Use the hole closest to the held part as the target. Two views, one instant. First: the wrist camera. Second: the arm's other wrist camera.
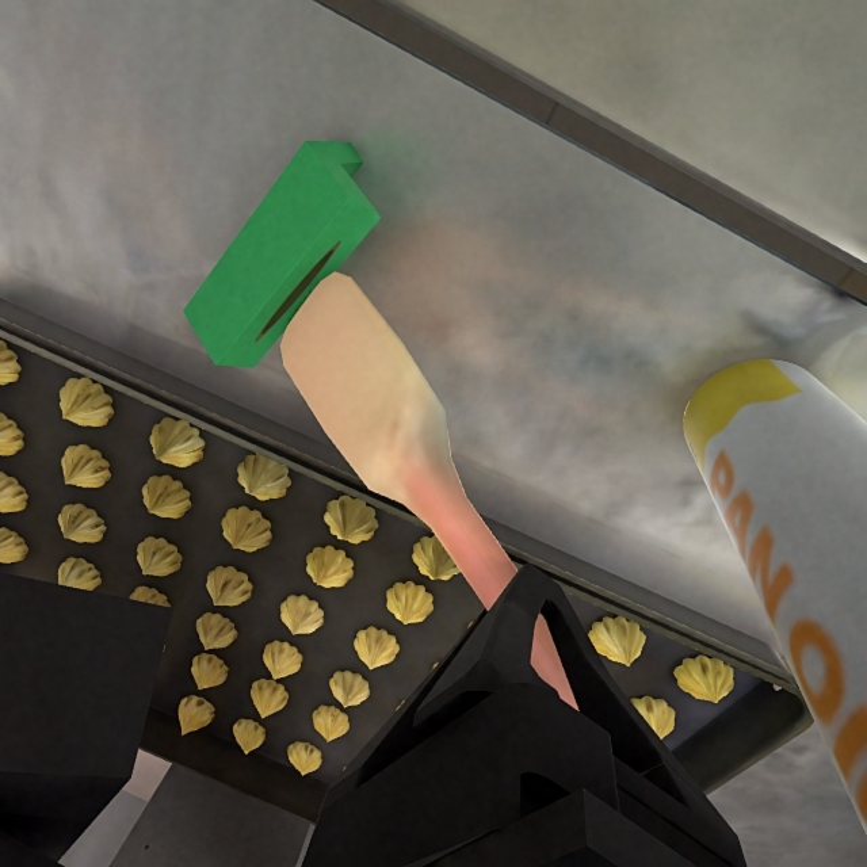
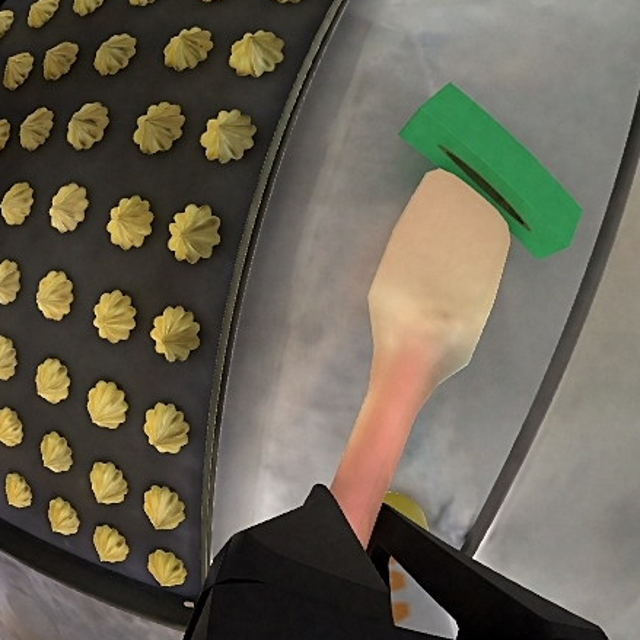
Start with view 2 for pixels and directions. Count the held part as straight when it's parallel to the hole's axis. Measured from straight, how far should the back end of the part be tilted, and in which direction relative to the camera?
7°, away from the camera
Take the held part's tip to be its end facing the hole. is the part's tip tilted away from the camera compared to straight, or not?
yes
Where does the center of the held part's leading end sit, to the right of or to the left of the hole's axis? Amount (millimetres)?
3 mm left
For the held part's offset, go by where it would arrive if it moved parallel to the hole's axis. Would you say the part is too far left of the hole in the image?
Yes
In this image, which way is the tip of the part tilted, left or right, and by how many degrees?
Left, 7 degrees
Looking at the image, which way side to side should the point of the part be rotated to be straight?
Right
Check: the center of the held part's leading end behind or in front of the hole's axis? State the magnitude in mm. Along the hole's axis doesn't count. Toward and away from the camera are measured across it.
3 mm behind
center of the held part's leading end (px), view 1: [303, 305]
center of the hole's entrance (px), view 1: [295, 294]
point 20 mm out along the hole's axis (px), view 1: [319, 329]
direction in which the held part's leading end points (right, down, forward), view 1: [-0.54, -0.74, 0.40]
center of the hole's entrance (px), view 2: [486, 187]
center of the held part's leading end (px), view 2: [476, 193]
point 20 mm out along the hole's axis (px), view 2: [470, 212]
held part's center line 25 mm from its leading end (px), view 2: [463, 224]
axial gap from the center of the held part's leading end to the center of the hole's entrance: 4 mm
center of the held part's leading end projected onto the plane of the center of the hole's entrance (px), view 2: [479, 188]
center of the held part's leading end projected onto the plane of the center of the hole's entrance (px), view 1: [299, 298]
